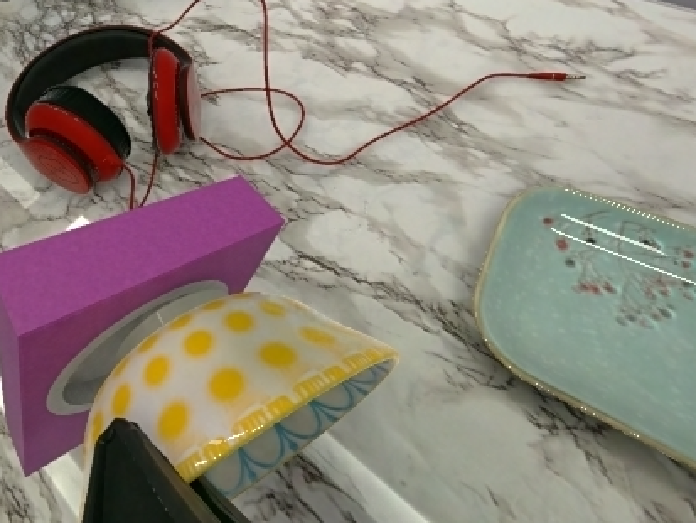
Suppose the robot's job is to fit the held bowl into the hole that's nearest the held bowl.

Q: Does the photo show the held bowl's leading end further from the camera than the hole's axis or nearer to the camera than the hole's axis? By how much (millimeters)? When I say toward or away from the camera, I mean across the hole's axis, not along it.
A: Hard to tell from this view: probably between 19.0 mm nearer and 8.0 mm nearer. A closer look or another angle would help.

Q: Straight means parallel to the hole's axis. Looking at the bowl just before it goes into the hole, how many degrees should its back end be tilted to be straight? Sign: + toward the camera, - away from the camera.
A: -5°

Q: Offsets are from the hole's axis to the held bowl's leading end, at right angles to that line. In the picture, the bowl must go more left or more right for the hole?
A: More left

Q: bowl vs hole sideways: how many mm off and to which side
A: 14.5 mm, right
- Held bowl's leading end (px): (174, 331)
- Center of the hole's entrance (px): (145, 349)
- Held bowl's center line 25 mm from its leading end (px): (206, 387)
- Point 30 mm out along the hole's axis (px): (183, 414)
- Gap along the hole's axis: 5.3 mm
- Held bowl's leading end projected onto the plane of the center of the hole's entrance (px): (168, 320)
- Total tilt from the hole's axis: 6 deg
